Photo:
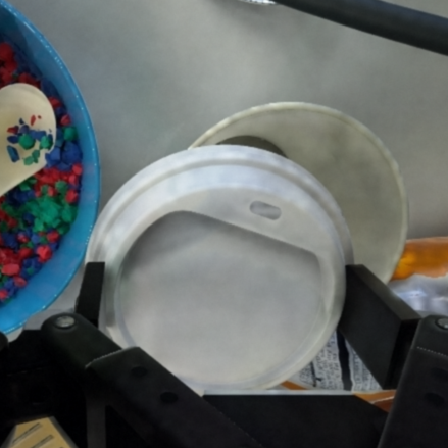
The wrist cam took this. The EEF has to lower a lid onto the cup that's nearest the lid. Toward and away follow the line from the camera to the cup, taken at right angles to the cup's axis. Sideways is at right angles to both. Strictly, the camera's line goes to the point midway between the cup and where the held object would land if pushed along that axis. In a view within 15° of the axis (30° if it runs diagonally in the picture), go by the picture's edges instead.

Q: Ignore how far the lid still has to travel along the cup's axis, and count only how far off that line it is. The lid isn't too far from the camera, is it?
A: Yes, it is.
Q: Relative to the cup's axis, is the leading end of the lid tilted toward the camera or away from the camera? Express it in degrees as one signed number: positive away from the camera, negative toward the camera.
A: -6
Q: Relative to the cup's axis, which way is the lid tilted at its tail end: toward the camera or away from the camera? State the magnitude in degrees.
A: away, 6 deg
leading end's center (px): (216, 278)
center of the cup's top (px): (280, 232)
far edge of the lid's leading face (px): (270, 376)
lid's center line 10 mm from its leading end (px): (220, 291)
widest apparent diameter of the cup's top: 260 px
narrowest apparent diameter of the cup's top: 237 px
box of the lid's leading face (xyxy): [84, 144, 352, 387]
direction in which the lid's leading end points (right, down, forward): [0.04, -0.40, 0.92]
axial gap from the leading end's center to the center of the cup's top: 12.0 mm
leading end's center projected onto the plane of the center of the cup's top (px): (213, 268)
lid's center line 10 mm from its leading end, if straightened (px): (219, 288)
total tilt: 6 deg
